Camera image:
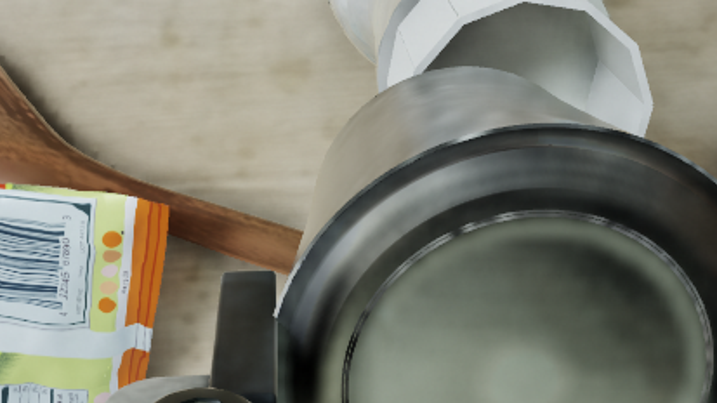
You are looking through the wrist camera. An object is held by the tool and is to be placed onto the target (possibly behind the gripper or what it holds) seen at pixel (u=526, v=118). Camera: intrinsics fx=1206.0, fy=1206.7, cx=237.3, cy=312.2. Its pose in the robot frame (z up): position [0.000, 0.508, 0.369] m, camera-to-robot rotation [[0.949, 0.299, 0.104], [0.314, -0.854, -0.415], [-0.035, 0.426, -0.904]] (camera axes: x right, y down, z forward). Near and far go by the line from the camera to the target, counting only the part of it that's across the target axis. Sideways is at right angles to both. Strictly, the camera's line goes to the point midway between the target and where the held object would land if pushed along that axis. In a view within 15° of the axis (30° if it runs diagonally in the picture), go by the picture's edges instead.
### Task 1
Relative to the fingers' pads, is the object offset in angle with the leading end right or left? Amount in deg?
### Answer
0 degrees
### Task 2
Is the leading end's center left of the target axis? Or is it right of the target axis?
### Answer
Left
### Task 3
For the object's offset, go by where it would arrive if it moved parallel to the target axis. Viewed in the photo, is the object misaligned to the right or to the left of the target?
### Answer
Left
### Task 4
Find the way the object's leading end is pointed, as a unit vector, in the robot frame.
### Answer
[-0.02, 0.00, -1.00]
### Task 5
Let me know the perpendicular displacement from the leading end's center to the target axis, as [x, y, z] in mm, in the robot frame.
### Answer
[8.6, 15.5, 0.0]
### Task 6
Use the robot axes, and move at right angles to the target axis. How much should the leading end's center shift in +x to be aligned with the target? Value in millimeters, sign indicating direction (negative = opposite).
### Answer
8.6
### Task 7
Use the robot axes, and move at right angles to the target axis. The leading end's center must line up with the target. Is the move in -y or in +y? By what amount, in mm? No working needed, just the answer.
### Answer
15.5 mm +y
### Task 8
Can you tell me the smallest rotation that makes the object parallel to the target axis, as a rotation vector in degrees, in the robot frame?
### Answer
[0, -1, 0]
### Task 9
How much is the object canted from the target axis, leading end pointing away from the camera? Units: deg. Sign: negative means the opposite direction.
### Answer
-1
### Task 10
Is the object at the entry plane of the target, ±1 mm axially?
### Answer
No
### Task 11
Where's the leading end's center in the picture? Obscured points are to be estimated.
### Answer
(454, 207)
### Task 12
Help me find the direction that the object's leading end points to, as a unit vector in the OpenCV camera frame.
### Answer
[0.01, -0.43, 0.90]
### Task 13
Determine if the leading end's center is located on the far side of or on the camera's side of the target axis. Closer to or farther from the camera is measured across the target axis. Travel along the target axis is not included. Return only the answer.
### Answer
Far side
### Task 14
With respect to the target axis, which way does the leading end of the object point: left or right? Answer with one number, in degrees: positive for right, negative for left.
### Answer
-1
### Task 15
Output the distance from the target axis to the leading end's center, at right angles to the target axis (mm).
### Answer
17.7
